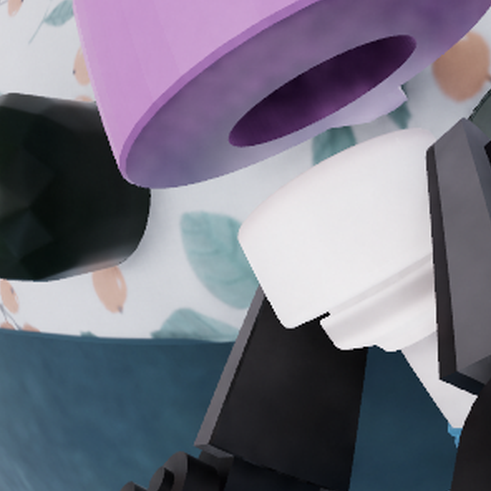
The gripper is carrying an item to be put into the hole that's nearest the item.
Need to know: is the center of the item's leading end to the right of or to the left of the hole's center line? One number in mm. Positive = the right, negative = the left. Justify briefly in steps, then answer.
Leading end at (338, 193), hole at (325, 96)
Gap along the axis ≈ 16.0 mm
Pushed straight in, it lands at (292, 107)
Its miss has a component of 34.5 px to the left
Scale that way ≈ 5.81 px/mm
Offset = 34.5 / 5.81 = 5.9 mm
So: -5.9
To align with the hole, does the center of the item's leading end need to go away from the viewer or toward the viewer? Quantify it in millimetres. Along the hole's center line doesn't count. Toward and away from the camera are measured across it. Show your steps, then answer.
Leading end at (338, 193), hole at (325, 96)
Gap along the axis ≈ 16.0 mm
Pushed straight in, it lands at (292, 107)
Its miss has a component of 5.9 px toward the viewer
Scale that way ≈ 1.34 px/mm
Offset = 5.9 / 1.34 = 4.4 mm
So: 4.4 mm away
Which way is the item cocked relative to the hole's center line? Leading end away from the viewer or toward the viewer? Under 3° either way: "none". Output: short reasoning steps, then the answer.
If it were straight, the item would be seen about 90° from end-on
It's seen about 75° from end-on
Its tail end leans 90 - 75 = 15° toward the viewer, so its leading end points away from the viewer
So: away
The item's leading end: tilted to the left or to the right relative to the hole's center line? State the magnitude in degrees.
1° left
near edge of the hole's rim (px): (315, 65)
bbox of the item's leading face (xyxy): [237, 125, 431, 245]
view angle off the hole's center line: 77°
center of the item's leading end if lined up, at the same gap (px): (370, 175)
